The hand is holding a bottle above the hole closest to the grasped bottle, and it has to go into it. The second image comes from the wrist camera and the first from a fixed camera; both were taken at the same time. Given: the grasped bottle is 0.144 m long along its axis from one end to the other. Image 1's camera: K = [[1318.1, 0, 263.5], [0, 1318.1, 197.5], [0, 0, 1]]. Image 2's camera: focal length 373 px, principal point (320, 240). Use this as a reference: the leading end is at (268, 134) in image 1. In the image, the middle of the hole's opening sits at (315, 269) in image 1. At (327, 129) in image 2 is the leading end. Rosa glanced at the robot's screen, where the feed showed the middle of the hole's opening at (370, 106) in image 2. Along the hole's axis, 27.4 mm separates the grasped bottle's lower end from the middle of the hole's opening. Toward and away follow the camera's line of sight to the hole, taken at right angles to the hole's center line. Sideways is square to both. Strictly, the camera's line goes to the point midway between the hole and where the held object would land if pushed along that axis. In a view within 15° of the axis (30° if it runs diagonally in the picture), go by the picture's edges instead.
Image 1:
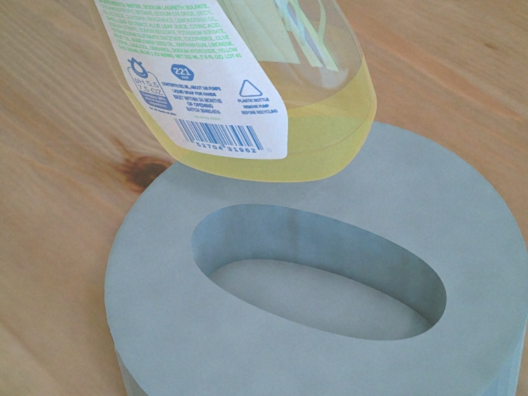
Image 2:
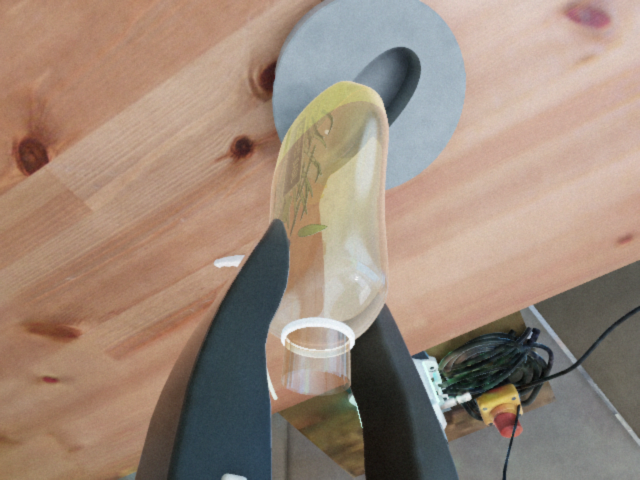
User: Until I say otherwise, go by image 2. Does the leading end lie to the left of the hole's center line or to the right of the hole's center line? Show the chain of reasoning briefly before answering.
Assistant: Leading end at (327, 129), hole at (370, 106)
Gap along the axis ≈ 27.4 mm
Pushed straight in, it lands at (322, 116)
Its miss has a component of 46.1 px to the left
Scale that way ≈ 1.63 px/mm
Offset = 46.1 / 1.63 = 28.3 mm
Answer: Left

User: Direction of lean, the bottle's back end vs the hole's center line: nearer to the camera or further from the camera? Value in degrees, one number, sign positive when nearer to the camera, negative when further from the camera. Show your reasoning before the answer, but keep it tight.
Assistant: Leading end at (327, 129)
50 mm back along its center line: (323, 186)
If it were straight, that would be at (338, 163)
The difference has a component of 14.7 px further from the camera
At about 1.97 px/mm, that's 14.7 / 1.97 = 7.5 mm
Its back end leans asin(7.5 / 50) = 9° that way, so its leading end points nearer to the camera
Answer: -9

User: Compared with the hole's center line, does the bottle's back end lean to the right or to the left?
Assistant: Left

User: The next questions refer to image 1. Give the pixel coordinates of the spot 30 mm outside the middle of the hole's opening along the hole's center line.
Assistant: (311, 202)

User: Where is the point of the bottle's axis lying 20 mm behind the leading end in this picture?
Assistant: (244, 84)

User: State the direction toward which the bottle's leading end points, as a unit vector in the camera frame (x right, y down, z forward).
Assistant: [0.33, 0.66, 0.68]

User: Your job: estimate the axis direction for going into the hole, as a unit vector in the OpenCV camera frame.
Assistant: [0.06, 0.64, 0.77]

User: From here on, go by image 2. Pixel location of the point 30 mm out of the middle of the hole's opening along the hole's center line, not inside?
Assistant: (380, 120)

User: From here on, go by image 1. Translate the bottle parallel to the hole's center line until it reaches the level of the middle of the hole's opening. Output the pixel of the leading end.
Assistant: (274, 196)

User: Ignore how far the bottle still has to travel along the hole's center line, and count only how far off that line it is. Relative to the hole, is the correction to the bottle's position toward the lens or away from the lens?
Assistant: Toward the lens

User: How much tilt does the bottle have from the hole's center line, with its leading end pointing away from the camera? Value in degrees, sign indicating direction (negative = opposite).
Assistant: -5

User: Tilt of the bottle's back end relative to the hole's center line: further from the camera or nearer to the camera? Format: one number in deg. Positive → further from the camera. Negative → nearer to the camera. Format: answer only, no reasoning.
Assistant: +5
